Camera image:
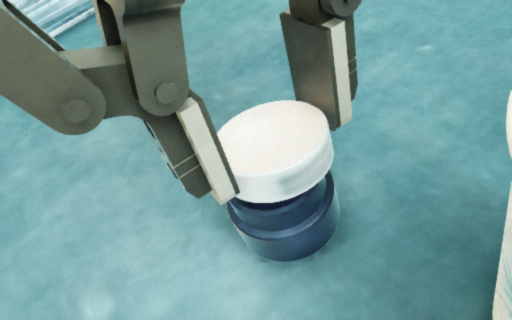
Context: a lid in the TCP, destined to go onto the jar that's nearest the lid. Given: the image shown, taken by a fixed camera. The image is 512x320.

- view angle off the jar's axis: 41°
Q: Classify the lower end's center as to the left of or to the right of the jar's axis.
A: right
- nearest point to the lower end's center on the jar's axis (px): [268, 165]
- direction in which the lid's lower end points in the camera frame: [0.27, 0.74, 0.61]
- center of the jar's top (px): [270, 171]
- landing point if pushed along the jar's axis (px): [278, 167]
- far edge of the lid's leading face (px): [263, 131]
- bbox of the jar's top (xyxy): [223, 135, 321, 214]
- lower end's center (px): [276, 160]
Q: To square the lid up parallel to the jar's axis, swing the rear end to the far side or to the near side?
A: near side
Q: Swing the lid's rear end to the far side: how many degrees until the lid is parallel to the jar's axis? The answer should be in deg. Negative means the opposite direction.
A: -9
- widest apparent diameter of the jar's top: 101 px
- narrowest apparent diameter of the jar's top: 77 px
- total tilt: 10°
